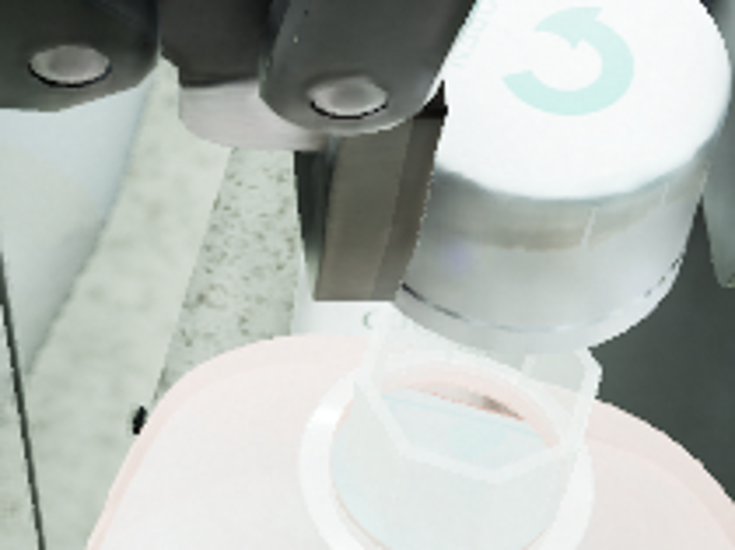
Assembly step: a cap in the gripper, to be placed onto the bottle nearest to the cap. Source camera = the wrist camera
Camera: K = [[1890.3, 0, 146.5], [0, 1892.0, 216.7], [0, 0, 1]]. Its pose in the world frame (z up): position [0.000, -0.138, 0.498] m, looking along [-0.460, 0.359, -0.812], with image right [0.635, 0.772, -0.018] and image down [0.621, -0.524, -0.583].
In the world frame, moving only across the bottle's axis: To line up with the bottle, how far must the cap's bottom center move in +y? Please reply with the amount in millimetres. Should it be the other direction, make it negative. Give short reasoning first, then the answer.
Move right ≈ 0.4 mm, along [0.84, 0.55, 0.00]
Move away from the camera ≈ -1.6 mm, along [-0.55, 0.84, 0.00]
y: 0.4 × 0.55 + -1.6 × 0.84 = -1.1 mm
=> -1.1
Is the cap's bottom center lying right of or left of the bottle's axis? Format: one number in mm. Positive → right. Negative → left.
-0.4
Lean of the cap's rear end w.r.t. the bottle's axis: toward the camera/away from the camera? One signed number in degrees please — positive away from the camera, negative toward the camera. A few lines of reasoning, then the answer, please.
Bottom at x=513, y=217
20 mm back along its center line: x=542, y=79
If it were straight, that would be at x=546, y=77
The difference has a component of 2.4 px toward the camera
At about 9.09 px/mm, that's 2.4 / 9.09 = 0.3 mm
Its rear end leans asin(0.3 / 20) = 1° that way, so its bottom points away from the camera
=> -1
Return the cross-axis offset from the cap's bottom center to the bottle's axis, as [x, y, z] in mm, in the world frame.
[1.3, -1.1, 0.0]
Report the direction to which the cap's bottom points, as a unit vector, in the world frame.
[0.01, 0.02, -1.00]
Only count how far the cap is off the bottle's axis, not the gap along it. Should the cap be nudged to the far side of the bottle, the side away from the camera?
No
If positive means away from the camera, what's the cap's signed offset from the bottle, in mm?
+1.6 mm
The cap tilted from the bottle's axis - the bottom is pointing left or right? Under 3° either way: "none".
none
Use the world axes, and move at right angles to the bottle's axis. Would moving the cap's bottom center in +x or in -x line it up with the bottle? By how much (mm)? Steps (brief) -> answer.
Move right ≈ 0.4 mm, along [0.84, 0.55, 0.00]
Move away from the camera ≈ -1.6 mm, along [-0.55, 0.84, 0.00]
x: 0.4 × 0.84 + -1.6 × -0.55 = 1.2 mm
=> +x, 1.2 mm
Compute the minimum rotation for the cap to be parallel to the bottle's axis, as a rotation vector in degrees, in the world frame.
[-1, 0, 0]
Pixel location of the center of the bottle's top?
x=479, y=375
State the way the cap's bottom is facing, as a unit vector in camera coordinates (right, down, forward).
[0.04, 0.58, 0.82]
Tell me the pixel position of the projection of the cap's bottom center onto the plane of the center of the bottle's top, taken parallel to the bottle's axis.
x=478, y=361
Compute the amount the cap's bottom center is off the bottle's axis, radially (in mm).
1.7 mm
